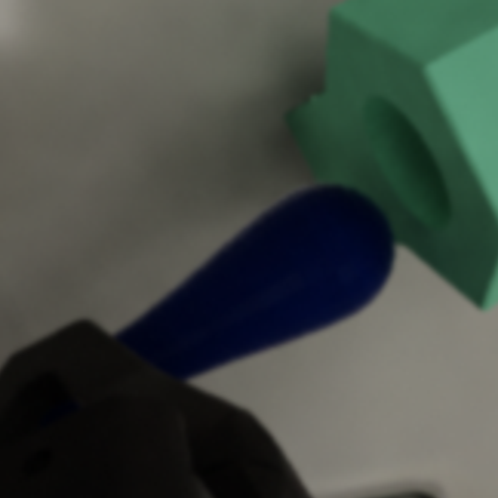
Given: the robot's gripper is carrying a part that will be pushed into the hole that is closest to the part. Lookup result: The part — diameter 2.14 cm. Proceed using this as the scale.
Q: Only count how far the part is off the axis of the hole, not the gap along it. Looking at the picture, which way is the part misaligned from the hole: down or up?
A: Down
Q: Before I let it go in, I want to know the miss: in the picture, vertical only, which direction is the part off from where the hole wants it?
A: Down
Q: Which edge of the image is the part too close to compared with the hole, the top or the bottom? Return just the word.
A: bottom
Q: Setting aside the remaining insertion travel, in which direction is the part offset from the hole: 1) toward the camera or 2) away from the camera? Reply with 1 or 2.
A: 2
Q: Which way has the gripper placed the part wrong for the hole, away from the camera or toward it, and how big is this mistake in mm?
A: Away from the camera, 11 mm.
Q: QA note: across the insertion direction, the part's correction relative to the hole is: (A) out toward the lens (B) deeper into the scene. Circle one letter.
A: A
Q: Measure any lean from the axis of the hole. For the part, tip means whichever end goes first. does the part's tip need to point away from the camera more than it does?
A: yes
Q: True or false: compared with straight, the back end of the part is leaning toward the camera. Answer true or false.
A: false
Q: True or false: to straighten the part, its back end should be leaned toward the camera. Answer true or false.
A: true
